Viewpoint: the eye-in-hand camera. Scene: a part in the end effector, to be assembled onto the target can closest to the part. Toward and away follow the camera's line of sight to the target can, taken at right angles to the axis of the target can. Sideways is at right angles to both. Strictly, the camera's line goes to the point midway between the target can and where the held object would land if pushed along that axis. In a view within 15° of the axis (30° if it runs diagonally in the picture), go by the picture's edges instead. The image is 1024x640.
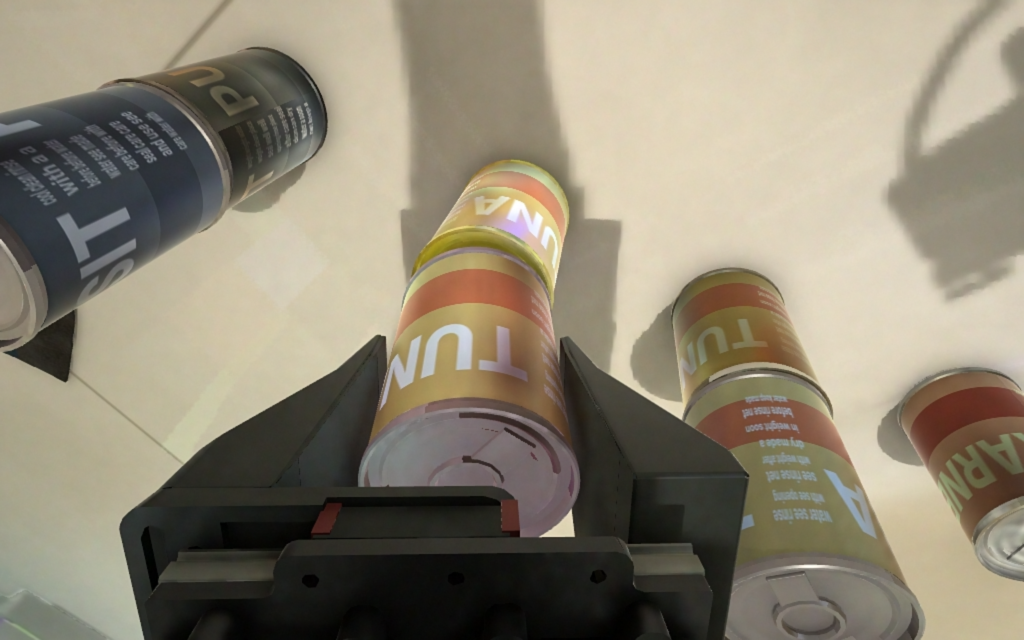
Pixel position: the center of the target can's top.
x=480, y=296
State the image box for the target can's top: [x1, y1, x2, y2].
[410, 228, 553, 354]
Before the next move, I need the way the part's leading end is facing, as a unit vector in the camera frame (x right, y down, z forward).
[-0.03, -0.57, 0.82]
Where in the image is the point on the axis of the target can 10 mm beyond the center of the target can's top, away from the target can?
x=474, y=310
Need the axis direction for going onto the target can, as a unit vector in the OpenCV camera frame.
[0.17, -0.54, 0.82]
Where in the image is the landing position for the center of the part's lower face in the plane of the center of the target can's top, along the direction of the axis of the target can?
x=481, y=303
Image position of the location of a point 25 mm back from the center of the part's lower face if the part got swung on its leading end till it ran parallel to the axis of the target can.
x=459, y=353
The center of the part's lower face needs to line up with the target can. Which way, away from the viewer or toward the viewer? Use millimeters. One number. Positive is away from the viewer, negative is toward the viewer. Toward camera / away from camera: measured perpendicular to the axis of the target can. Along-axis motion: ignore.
-3.0
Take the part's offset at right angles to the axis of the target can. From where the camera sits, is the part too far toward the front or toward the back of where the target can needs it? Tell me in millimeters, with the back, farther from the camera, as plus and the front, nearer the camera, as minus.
+3.0 mm
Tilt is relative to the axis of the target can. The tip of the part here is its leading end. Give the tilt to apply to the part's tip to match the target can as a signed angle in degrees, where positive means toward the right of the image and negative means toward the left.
+11.5°
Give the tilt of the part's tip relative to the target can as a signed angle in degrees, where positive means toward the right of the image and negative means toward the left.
-11.5°
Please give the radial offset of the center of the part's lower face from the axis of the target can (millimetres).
3.2 mm
